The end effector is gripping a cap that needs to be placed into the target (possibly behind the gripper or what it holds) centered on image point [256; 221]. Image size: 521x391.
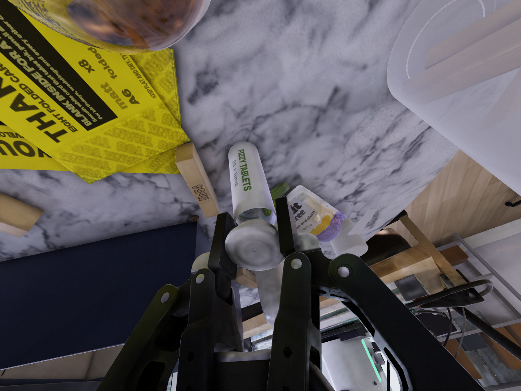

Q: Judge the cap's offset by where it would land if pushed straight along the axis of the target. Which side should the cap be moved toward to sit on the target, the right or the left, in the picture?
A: right
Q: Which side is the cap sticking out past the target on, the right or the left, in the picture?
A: left
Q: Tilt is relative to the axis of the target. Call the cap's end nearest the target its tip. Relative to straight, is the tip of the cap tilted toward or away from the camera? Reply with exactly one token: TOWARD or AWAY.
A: AWAY
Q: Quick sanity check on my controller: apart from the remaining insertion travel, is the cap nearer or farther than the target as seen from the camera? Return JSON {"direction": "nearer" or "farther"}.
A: {"direction": "nearer"}
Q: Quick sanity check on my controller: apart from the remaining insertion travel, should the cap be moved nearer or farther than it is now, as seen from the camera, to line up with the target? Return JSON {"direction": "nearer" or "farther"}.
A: {"direction": "farther"}
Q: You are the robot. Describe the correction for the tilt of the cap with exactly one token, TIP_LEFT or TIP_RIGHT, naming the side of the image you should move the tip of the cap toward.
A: TIP_LEFT
